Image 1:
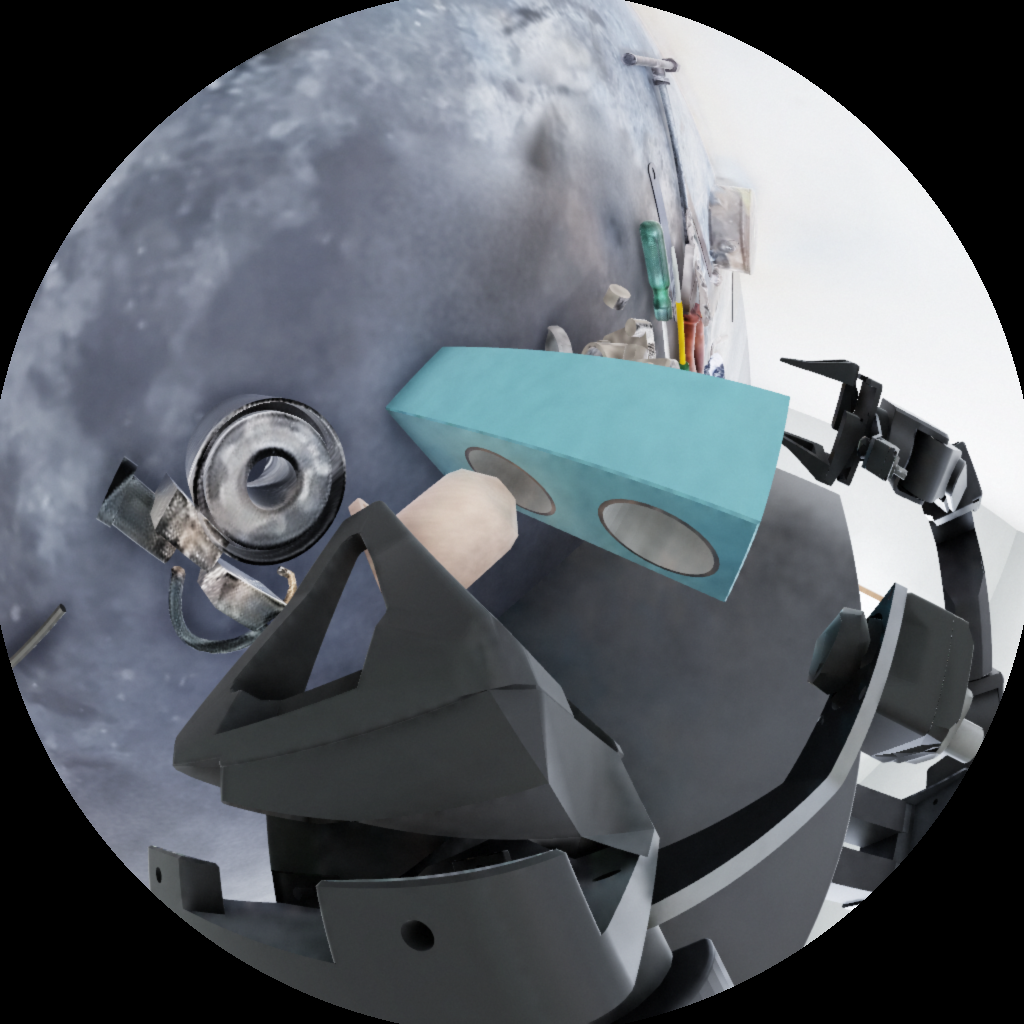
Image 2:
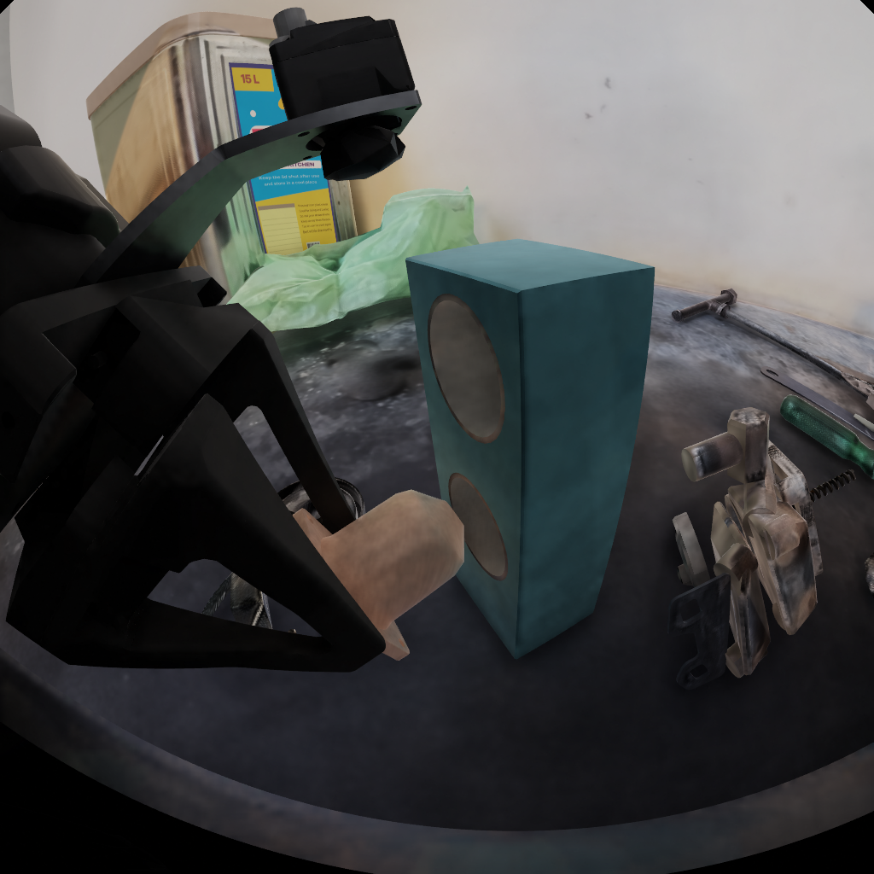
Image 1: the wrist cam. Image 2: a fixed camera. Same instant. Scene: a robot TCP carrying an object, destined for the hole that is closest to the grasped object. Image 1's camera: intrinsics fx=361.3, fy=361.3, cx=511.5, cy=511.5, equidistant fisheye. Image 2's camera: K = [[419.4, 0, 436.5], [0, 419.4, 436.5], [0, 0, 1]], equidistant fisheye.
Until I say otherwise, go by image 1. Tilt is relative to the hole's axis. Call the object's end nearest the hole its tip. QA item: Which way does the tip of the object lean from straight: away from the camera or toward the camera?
The tip leans 12.1° toward the camera.
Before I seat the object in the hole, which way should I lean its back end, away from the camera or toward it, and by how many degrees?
Toward the camera, by 12.1 degrees.
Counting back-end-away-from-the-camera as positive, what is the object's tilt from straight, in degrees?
12.1 degrees
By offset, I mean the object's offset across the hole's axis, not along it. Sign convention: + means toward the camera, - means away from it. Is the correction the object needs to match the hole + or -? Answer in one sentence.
The correction is -.
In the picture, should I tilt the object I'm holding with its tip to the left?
Yes
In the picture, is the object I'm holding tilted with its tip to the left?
No
